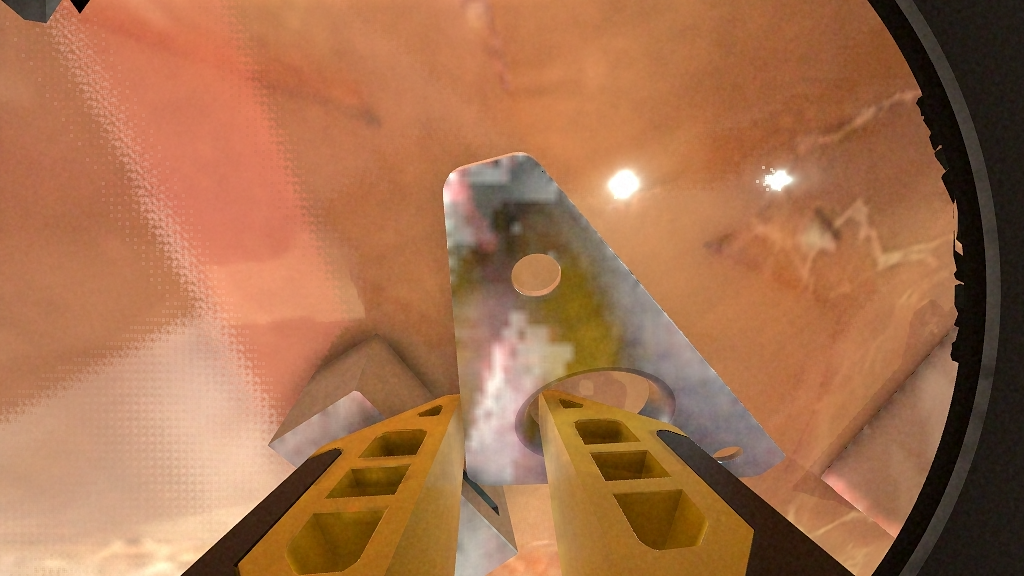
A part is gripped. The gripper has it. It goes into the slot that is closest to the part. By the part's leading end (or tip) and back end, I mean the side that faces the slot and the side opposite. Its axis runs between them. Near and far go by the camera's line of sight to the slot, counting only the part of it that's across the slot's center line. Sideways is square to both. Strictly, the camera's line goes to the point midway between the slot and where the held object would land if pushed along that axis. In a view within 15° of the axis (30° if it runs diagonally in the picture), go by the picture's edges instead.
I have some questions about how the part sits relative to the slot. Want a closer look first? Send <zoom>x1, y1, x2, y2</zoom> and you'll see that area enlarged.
<zoom>360, 116, 820, 576</zoom>
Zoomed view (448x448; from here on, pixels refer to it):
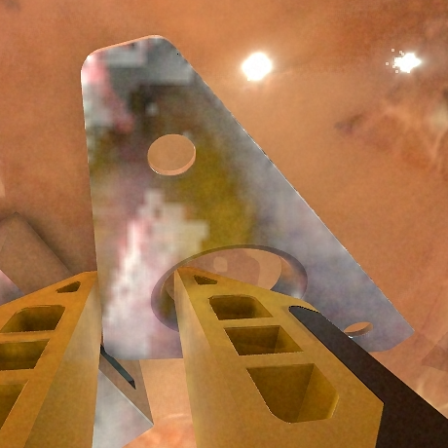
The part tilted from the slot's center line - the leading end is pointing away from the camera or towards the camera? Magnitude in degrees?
away, 24 degrees
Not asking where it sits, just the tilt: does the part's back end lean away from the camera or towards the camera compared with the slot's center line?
towards
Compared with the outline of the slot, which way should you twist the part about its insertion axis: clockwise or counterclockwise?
Twist it clockwise.
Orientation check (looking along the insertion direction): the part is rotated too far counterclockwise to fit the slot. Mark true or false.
True
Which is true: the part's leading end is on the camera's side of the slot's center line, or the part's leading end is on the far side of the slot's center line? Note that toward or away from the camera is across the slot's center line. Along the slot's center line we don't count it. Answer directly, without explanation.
camera's side
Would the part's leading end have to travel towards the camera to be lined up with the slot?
no
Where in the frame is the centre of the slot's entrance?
(110, 358)
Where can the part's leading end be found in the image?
(112, 354)
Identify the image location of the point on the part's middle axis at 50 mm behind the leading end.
(234, 291)
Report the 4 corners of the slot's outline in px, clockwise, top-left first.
(81, 323), (133, 379), (136, 390), (82, 334)
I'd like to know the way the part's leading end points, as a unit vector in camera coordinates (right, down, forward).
[-0.73, 0.58, 0.36]
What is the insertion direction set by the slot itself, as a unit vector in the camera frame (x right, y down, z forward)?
[-0.85, 0.53, -0.04]
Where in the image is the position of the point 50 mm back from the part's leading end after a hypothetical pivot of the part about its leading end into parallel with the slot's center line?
(234, 274)
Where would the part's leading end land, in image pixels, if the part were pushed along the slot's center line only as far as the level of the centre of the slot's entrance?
(104, 359)
